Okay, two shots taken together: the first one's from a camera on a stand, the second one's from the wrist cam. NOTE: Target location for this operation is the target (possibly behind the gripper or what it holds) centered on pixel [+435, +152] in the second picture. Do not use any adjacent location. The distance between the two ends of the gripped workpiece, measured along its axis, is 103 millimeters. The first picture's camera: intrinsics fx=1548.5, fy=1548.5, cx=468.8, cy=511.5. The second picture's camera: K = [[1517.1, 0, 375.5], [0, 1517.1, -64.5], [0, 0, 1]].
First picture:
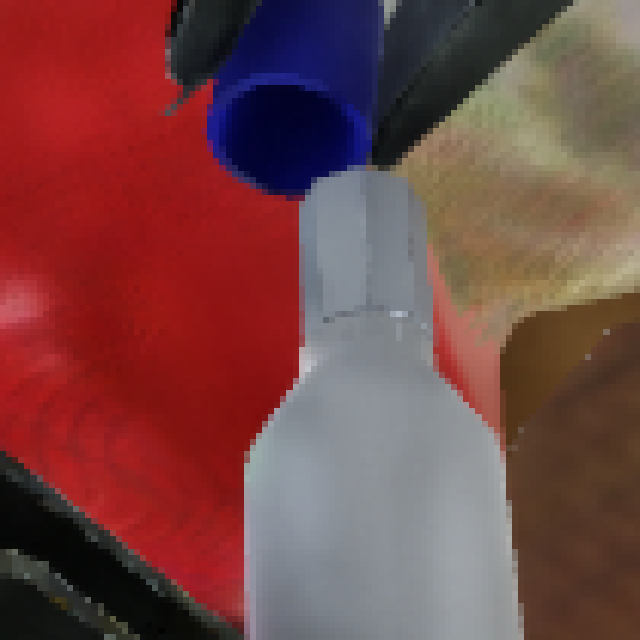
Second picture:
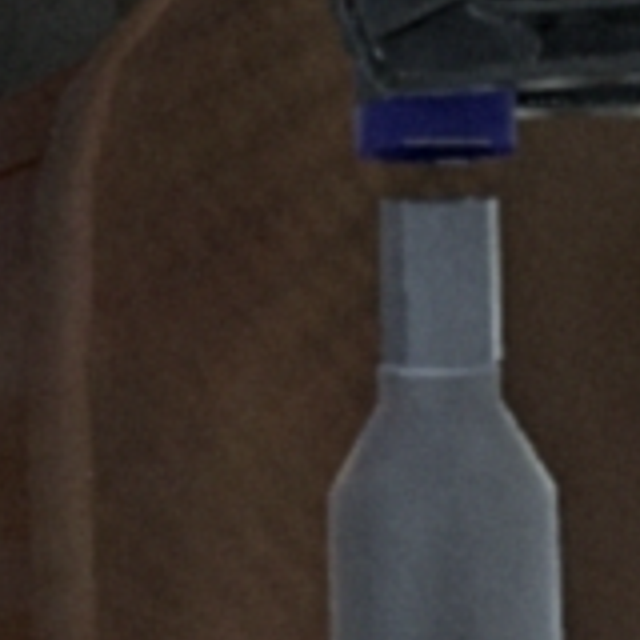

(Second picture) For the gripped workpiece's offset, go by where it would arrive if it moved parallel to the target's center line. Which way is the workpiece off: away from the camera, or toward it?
away
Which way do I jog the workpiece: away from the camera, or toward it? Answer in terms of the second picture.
toward
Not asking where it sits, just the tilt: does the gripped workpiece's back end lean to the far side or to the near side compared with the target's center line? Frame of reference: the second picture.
Far side
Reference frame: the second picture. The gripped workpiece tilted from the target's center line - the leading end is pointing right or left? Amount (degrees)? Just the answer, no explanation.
0 degrees
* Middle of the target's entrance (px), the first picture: (287,138)
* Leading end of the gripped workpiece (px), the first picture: (361,207)
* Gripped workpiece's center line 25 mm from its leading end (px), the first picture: (373,398)
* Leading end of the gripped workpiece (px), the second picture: (438,199)
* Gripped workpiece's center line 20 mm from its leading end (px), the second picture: (442,375)
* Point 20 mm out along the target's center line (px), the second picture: (440,338)
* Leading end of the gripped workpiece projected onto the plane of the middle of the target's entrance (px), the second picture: (437,164)
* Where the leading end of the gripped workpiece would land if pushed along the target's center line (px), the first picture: (364,181)
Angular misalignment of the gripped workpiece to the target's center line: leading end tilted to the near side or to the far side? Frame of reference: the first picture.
Near side
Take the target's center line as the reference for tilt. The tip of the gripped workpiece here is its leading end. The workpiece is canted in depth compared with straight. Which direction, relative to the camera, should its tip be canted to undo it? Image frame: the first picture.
Away from the camera
